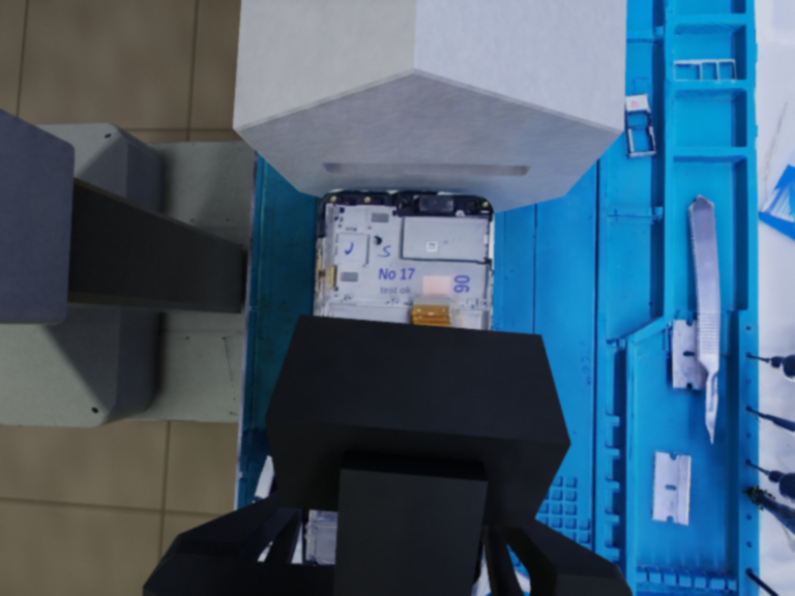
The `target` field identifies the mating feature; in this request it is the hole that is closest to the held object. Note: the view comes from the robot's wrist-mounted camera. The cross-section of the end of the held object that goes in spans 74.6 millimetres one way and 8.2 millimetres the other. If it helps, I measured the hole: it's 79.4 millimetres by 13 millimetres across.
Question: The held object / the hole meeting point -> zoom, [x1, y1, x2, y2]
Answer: [250, 30, 650, 430]
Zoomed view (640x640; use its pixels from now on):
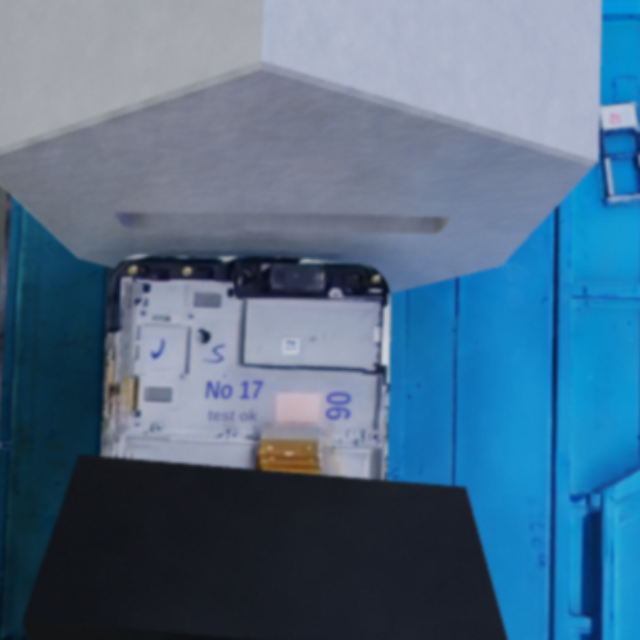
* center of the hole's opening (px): [279, 222]
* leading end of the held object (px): [250, 258]
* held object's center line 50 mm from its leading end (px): [242, 444]
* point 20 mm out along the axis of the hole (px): [275, 303]
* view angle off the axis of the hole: 71°
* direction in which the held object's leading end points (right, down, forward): [0.04, -1.00, 0.05]
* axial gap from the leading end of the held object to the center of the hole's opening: 4 mm
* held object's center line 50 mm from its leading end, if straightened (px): [241, 444]
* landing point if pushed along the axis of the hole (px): [251, 244]
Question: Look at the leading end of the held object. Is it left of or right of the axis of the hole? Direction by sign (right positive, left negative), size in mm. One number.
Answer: -7
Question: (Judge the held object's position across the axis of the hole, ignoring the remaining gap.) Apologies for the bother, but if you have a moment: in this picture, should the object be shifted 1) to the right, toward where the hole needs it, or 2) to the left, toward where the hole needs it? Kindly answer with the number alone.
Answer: 1
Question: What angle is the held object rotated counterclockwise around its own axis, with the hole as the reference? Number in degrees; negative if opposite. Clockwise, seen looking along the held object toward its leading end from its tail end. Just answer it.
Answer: -5
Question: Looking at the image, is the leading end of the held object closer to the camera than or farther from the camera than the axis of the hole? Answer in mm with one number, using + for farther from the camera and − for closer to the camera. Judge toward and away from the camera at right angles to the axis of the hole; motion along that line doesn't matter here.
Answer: +18
